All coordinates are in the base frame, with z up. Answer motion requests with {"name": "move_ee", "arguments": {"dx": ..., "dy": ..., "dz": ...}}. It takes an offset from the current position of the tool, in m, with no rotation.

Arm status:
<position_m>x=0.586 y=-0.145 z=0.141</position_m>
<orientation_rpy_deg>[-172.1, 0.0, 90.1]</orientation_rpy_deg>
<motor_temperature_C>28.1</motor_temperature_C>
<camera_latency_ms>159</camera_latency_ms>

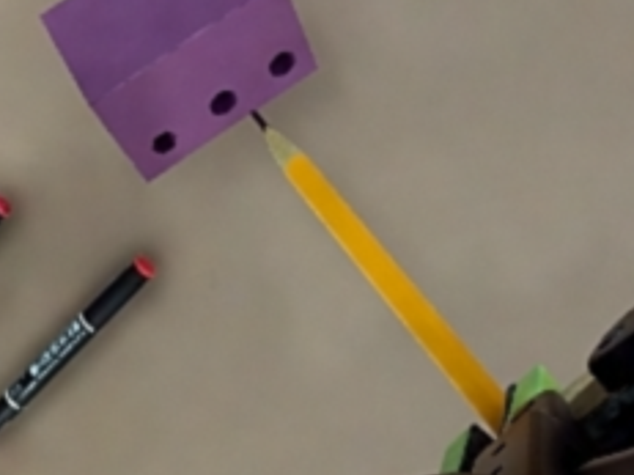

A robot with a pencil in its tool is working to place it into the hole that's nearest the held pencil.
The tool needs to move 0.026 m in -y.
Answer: {"name": "move_ee", "arguments": {"dx": 0.000, "dy": -0.026, "dz": 0.000}}
